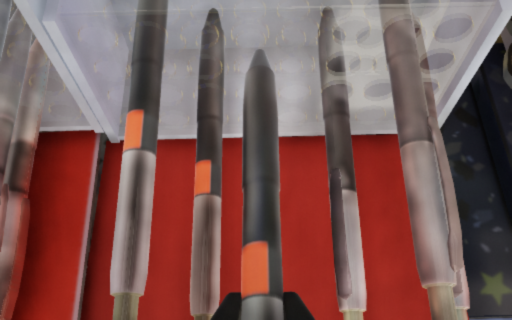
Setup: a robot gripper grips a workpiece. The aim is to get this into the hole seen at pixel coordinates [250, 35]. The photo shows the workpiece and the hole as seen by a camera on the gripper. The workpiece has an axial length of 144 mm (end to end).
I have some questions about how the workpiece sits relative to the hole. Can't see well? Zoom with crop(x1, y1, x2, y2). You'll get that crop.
crop(220, 0, 370, 150)
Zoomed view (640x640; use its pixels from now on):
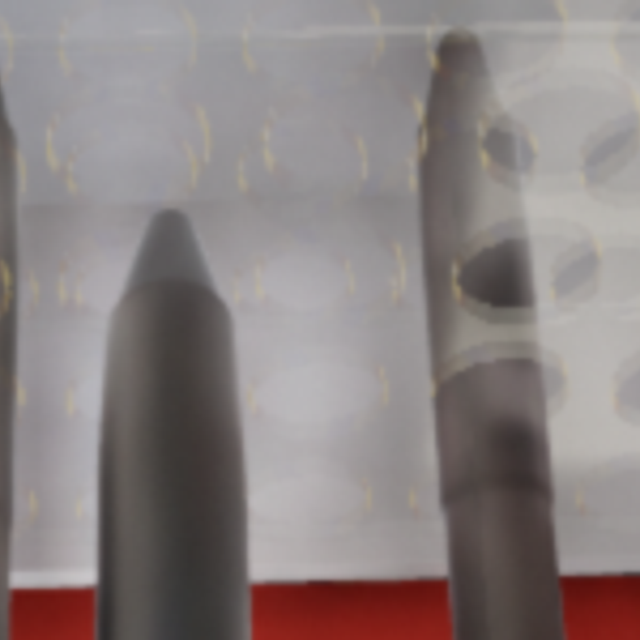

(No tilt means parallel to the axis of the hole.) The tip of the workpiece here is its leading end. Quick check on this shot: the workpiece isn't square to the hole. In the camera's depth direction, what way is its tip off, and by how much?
Away from the camera, 9.6°

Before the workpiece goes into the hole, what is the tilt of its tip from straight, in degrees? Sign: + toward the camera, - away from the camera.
-9.6°

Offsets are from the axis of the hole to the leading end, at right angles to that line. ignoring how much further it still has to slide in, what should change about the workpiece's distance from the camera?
make it closer

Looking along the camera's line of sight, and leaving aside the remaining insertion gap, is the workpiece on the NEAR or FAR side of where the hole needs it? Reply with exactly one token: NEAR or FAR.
FAR

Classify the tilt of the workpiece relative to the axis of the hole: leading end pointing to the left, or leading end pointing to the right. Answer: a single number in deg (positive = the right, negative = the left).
1.0

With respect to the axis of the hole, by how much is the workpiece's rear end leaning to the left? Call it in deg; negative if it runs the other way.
1.0

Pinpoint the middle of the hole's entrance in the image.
(128, 151)

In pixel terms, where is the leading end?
(169, 219)

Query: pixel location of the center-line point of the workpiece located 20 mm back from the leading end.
(171, 392)

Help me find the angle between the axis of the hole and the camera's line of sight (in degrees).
47.2 degrees

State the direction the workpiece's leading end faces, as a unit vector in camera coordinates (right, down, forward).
[0.00, -0.79, 0.61]

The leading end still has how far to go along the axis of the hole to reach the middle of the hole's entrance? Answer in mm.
2.6 mm

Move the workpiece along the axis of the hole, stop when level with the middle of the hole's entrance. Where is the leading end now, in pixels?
(168, 195)

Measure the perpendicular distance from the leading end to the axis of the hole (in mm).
6.1 mm

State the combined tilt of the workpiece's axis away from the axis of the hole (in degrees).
9.6 degrees
